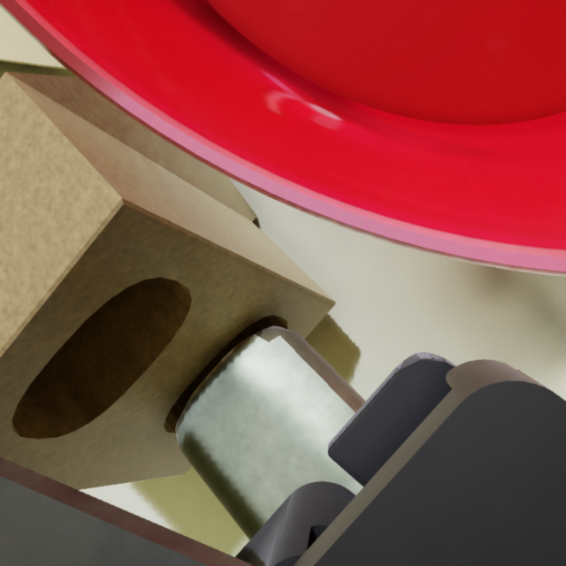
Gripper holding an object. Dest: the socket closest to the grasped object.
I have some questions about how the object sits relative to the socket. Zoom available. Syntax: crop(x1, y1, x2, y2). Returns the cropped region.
crop(70, 210, 370, 510)
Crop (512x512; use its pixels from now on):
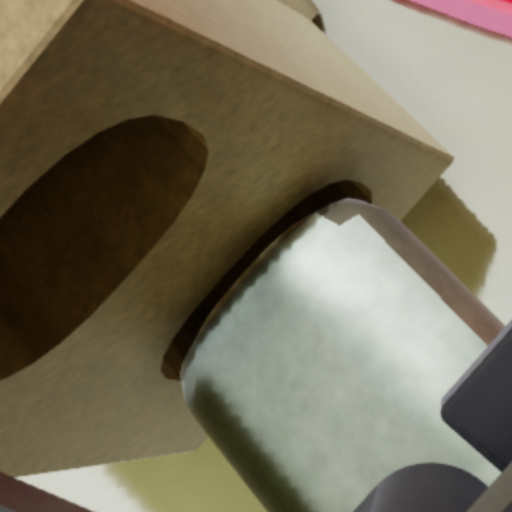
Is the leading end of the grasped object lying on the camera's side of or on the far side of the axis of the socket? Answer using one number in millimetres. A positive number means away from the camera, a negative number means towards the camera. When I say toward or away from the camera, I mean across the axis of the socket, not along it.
-4.3
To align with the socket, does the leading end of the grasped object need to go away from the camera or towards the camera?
Away
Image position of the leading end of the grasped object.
(266, 281)
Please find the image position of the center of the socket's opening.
(270, 283)
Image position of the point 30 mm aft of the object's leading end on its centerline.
(384, 414)
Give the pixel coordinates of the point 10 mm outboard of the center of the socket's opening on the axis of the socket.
(306, 325)
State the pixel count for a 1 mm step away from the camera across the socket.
2.3
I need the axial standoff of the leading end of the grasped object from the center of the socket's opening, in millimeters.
1.1 mm
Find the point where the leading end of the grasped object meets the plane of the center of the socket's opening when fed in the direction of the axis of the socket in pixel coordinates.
(262, 276)
